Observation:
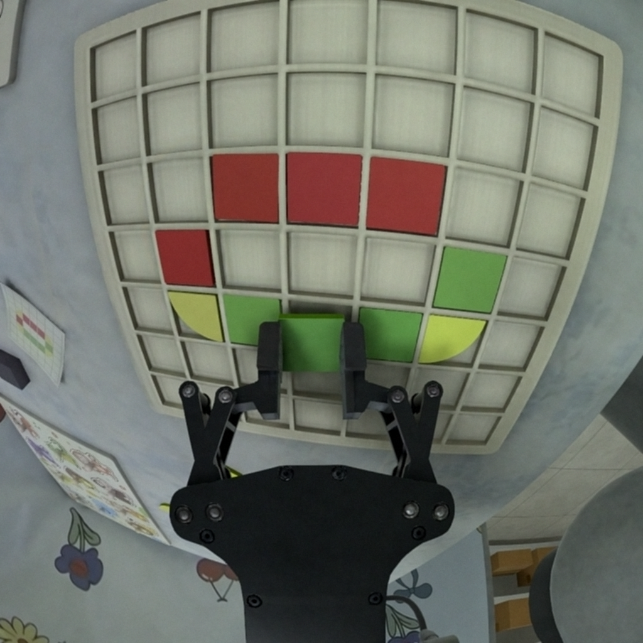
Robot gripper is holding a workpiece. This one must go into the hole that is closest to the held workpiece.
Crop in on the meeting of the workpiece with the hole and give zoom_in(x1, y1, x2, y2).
zoom_in(230, 250, 390, 410)
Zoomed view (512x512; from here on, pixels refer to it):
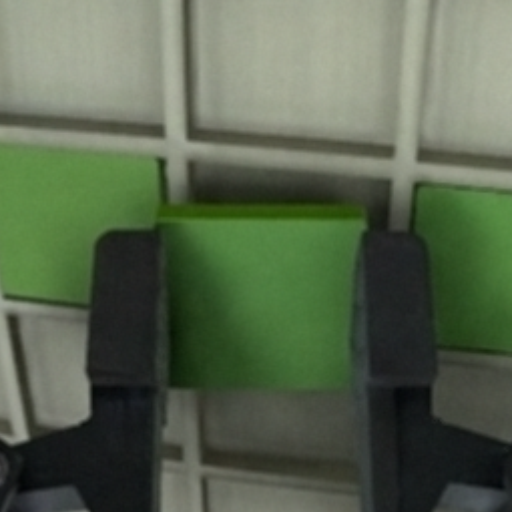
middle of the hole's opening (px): (286, 255)
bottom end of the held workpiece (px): (259, 293)
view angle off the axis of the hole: 36 degrees
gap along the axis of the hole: 9.1 mm
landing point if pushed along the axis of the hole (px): (270, 252)
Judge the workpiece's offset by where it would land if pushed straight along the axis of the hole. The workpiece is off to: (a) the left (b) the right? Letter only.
a
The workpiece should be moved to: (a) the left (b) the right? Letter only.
b
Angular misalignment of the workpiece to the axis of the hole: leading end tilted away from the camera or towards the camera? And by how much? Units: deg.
5 degrees away
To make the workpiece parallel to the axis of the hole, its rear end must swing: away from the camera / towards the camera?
away
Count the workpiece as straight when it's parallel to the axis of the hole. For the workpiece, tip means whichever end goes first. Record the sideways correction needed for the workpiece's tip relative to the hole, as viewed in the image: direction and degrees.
Right, 9°
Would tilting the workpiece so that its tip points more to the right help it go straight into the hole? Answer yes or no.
yes
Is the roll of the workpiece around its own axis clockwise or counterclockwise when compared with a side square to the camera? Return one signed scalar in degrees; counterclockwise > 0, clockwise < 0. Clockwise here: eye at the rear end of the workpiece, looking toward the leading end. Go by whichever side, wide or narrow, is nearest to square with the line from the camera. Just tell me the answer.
-1
